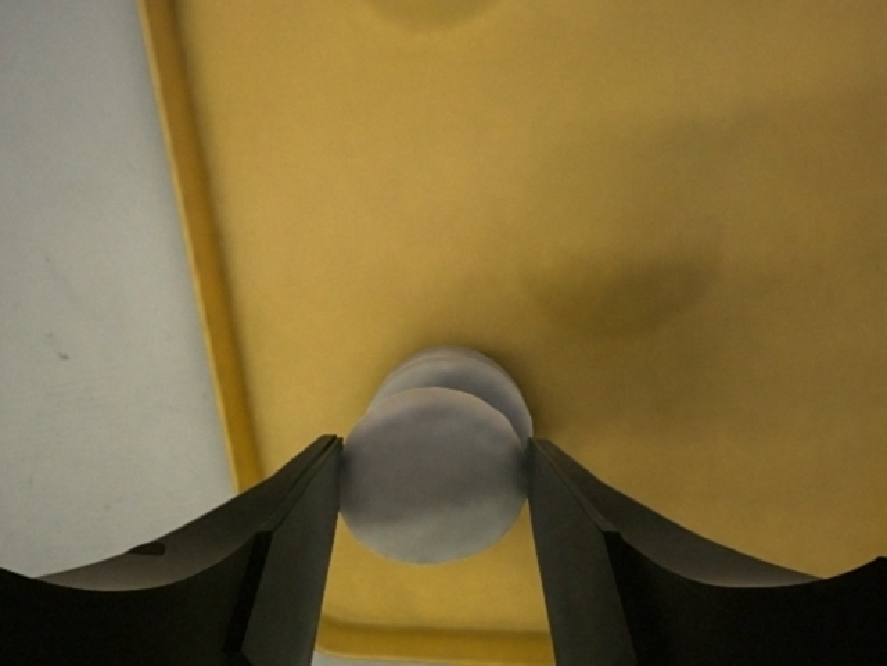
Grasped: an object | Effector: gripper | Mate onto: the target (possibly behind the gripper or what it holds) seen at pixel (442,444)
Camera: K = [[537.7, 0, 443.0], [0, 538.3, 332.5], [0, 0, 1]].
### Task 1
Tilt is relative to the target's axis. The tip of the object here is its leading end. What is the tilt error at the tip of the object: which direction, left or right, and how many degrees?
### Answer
Left, 13.6°

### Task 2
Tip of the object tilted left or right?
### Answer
Left

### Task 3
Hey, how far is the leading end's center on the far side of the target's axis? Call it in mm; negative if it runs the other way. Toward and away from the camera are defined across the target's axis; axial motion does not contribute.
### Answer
0

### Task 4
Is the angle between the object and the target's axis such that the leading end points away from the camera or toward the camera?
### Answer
toward

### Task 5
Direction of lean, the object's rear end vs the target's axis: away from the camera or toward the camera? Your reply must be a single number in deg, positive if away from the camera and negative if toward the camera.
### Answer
3.8
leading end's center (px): [431, 474]
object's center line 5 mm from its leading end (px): [432, 485]
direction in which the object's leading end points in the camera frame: [-0.06, -0.37, 0.93]
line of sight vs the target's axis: 26.9 degrees

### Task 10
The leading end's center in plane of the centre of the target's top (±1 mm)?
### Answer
no
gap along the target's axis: 20 mm
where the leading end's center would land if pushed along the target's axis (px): [442, 443]
